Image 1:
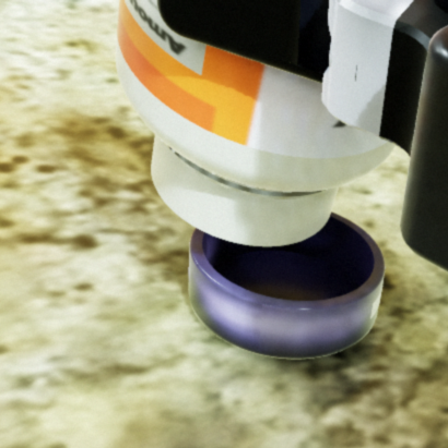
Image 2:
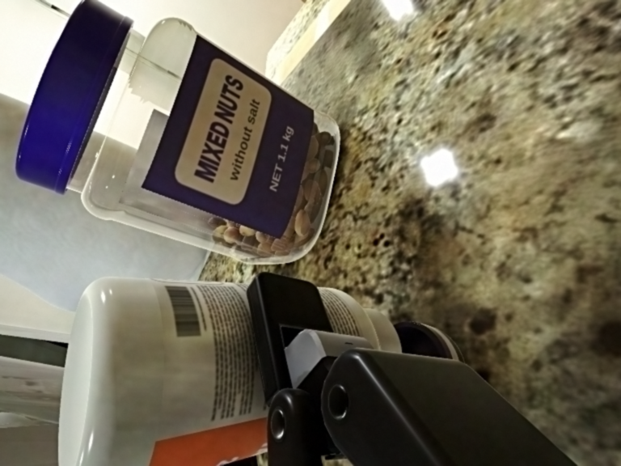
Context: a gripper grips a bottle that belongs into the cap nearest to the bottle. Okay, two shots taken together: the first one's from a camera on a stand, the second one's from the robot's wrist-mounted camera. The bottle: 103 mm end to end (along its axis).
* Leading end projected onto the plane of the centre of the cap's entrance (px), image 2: [389, 355]
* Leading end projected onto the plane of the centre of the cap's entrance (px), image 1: [241, 243]
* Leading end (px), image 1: [244, 183]
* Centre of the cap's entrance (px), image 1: [290, 250]
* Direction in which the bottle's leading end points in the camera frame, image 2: [0.77, 0.13, 0.62]
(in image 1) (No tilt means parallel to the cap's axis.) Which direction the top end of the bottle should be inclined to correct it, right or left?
It should be inclined to the left.
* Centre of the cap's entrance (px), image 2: [404, 369]
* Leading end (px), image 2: [367, 350]
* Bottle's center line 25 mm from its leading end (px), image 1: [268, 77]
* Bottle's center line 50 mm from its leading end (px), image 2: [265, 361]
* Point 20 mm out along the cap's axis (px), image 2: [371, 364]
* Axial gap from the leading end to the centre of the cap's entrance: 13.9 mm
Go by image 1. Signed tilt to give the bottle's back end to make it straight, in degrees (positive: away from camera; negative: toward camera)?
+9°
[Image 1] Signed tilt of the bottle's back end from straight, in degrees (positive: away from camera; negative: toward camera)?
-9°
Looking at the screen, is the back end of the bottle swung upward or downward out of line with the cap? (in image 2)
downward
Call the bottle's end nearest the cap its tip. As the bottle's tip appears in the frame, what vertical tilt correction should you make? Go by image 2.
Tip tilted down
